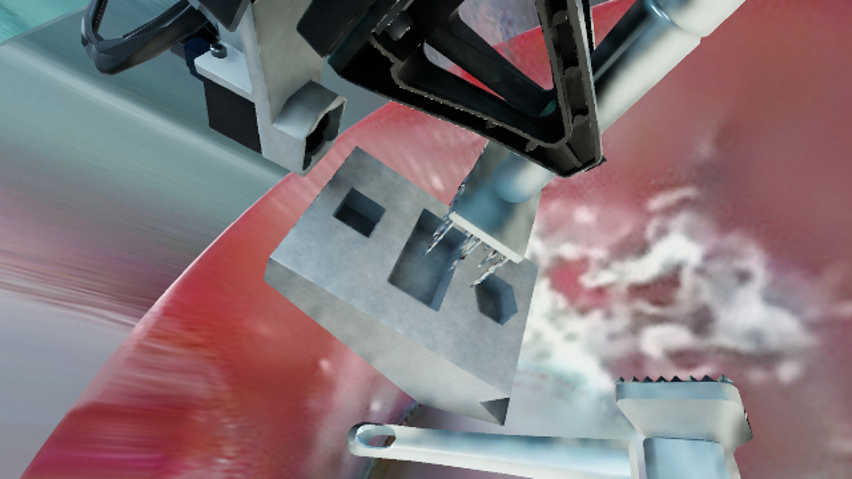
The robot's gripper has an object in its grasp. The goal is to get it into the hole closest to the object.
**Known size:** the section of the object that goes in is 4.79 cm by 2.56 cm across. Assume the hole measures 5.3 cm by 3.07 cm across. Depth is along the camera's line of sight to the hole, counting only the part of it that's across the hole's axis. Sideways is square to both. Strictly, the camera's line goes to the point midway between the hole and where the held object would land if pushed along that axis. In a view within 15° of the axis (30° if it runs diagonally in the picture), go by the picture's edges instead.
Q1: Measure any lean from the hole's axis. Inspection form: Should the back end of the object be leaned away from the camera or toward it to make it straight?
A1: The back end should be leaned 3° toward the camera.

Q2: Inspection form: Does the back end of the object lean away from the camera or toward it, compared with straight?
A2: The back end leans 3° away from the camera.

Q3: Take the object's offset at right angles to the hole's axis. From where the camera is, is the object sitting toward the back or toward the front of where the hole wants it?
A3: front

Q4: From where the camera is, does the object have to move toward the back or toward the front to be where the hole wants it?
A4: back

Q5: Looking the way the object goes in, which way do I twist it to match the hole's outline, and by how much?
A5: Counterclockwise, 3°

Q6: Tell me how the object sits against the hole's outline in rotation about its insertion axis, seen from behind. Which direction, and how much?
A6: Clockwise, 3 degrees

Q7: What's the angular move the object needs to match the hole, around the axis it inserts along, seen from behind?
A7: 3 degrees counterclockwise

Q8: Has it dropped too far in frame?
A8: Yes

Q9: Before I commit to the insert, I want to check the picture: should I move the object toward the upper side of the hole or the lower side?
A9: Move it toward the upper side in the picture.

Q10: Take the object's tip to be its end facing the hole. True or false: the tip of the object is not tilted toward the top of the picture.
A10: True

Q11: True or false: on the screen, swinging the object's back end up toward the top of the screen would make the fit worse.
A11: True
